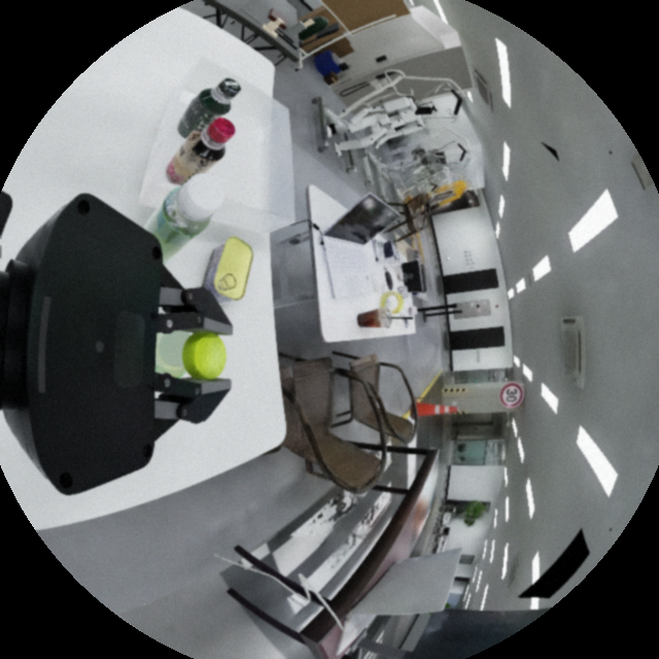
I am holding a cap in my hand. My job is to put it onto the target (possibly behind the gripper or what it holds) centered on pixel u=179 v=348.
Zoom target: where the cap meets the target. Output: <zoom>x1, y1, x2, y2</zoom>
<zoom>140, 290, 250, 400</zoom>
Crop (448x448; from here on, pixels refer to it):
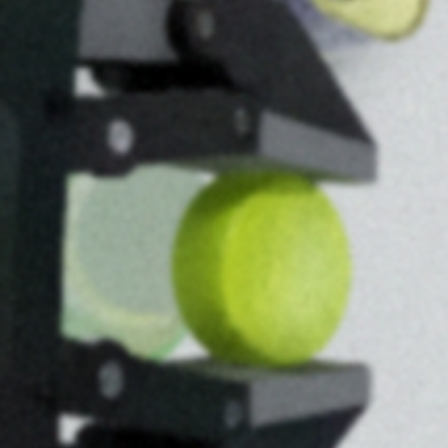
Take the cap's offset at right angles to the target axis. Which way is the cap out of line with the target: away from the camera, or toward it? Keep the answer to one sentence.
It is out of line away from the camera.
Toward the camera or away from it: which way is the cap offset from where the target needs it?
Away
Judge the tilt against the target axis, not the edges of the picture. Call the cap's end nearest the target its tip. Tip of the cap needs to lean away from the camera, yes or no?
Yes
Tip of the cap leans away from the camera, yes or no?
No
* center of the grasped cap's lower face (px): (244, 268)
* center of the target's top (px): (161, 236)
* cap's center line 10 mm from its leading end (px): (285, 269)
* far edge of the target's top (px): (228, 233)
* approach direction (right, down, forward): [-0.83, 0.09, 0.55]
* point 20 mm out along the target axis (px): (207, 232)
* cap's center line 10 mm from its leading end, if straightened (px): (272, 267)
